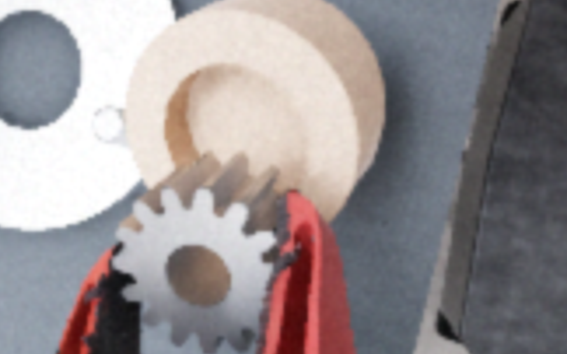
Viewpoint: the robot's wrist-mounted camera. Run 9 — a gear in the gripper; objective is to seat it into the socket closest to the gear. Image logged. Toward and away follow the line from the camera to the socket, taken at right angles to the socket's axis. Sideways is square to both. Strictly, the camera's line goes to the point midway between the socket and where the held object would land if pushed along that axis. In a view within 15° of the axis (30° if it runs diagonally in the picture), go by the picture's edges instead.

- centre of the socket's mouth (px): [233, 142]
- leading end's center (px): [234, 230]
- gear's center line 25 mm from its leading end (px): [198, 275]
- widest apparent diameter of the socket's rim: 158 px
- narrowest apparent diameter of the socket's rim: 134 px
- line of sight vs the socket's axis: 31°
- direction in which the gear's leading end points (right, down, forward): [0.30, -0.42, 0.86]
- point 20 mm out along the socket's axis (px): [203, 170]
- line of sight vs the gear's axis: 30°
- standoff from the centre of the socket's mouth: 24.5 mm
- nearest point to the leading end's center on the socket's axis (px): [196, 177]
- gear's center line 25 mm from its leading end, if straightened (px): [191, 282]
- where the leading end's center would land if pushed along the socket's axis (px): [267, 190]
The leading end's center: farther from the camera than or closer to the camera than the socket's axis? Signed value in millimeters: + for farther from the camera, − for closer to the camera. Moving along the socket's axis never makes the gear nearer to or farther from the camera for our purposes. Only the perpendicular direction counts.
3.9
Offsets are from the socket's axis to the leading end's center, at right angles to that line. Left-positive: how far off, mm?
-16.1 mm
